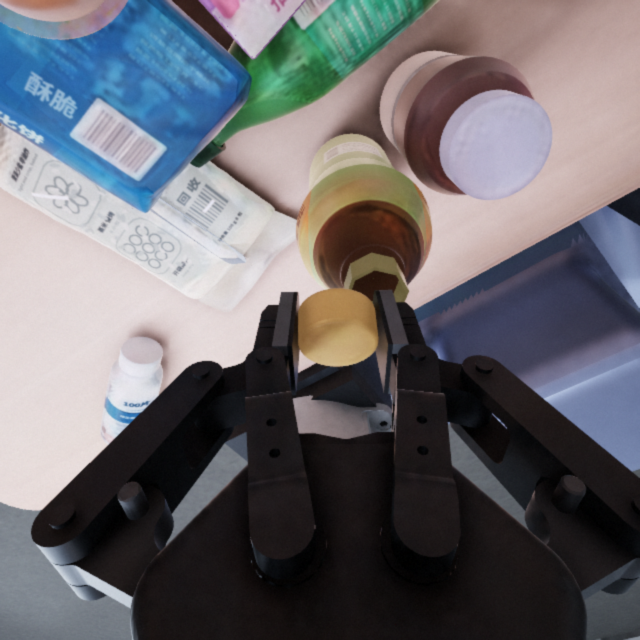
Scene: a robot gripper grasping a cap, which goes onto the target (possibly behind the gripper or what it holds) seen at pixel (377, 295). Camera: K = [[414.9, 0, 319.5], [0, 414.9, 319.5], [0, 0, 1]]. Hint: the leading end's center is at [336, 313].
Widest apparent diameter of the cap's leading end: 77 px
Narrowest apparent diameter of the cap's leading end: 50 px
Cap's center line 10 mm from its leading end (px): [337, 332]
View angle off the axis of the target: 32 degrees
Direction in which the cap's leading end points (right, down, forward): [-0.02, -0.78, 0.63]
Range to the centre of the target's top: 16.9 cm
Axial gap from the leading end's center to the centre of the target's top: 5.1 mm
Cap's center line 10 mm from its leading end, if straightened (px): [337, 327]

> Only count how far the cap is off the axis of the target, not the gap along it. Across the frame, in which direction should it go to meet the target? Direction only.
right

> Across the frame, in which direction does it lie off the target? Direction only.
left

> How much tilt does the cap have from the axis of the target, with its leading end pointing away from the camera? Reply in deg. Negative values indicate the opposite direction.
-16

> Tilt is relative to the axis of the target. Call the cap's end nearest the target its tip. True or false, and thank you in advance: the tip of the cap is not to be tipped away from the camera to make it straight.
False

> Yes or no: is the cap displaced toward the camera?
No

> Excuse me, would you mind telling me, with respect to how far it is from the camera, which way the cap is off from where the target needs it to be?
Too far from the camera
